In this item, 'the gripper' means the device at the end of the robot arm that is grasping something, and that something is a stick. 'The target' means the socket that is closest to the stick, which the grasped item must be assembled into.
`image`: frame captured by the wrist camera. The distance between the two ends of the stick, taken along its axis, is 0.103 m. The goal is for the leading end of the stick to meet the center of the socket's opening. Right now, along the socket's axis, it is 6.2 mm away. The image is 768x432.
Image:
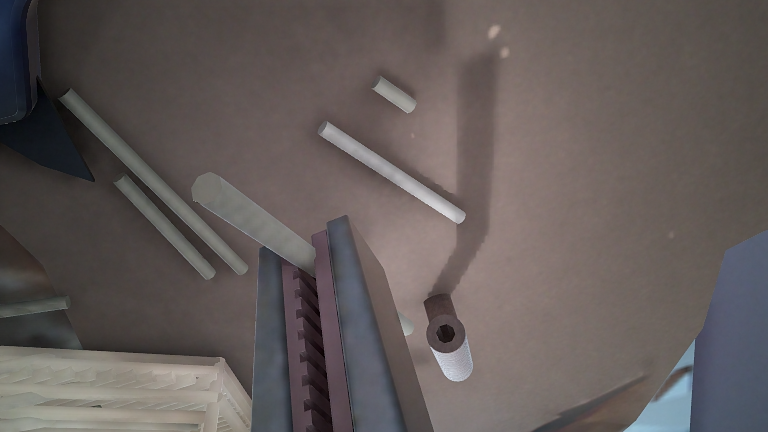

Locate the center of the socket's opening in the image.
(445, 333)
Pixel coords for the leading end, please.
(406, 327)
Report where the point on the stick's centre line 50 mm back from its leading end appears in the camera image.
(344, 284)
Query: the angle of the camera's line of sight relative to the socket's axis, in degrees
13°
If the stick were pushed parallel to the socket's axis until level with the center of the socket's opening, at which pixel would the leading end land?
(409, 332)
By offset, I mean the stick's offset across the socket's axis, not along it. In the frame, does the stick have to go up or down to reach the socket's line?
It has to go down in the frame.
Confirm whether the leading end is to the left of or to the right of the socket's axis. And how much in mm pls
left, 10.2 mm
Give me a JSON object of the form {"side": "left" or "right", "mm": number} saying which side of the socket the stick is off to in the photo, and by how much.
{"side": "left", "mm": 10.2}
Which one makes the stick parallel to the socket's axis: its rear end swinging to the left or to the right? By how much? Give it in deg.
right, 7°
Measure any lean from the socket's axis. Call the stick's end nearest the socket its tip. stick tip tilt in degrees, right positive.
7
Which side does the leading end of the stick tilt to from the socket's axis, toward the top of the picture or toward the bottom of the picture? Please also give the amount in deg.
up, 2°
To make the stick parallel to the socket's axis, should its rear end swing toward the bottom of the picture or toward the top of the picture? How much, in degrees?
up, 2°
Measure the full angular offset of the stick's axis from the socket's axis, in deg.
7°
